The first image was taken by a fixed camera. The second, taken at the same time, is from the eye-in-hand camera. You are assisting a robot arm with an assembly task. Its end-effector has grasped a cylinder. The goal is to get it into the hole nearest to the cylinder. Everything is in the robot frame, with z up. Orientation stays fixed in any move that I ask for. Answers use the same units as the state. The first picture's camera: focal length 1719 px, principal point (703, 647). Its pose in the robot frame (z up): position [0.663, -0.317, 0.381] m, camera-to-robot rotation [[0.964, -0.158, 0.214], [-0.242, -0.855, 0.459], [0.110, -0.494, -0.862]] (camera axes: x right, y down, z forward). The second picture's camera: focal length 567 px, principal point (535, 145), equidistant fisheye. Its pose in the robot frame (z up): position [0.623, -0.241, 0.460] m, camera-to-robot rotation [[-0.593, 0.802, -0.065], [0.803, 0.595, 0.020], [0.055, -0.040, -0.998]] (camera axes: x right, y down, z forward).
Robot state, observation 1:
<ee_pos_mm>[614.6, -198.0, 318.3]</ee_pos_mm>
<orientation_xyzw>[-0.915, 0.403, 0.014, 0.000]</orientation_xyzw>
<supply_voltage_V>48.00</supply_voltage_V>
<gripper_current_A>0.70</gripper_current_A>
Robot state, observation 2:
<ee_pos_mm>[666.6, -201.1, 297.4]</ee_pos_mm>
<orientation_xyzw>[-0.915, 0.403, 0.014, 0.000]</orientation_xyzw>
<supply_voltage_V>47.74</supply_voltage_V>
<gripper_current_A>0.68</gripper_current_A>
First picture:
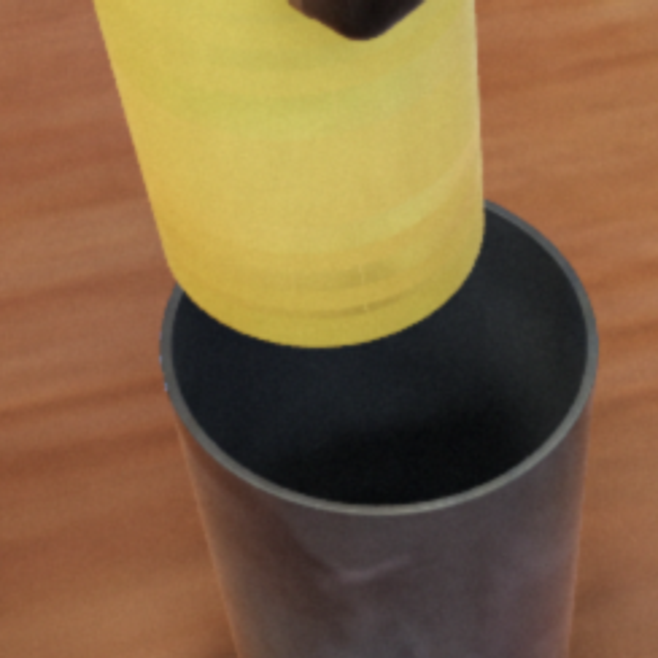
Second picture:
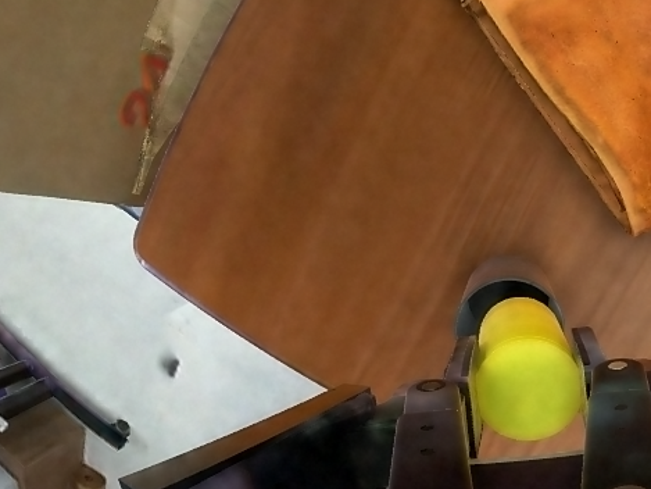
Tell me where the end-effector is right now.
[666.6, -201.1, 297.4]
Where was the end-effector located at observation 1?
[614.6, -198.0, 318.3]
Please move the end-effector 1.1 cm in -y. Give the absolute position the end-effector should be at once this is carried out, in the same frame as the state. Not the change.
[666.6, -212.1, 297.4]
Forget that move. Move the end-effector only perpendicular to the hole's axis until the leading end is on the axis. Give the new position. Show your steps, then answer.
Now at [666.6, -201.1, 297.4]
Move by [4.4, -1.3, 0.0]
x: 666.6 + 4.4 = 671.0
y: -201.1 - 1.3 = -202.4
z: 297.4 + 0.0 = 297.4
=> [671.0, -202.4, 297.4]
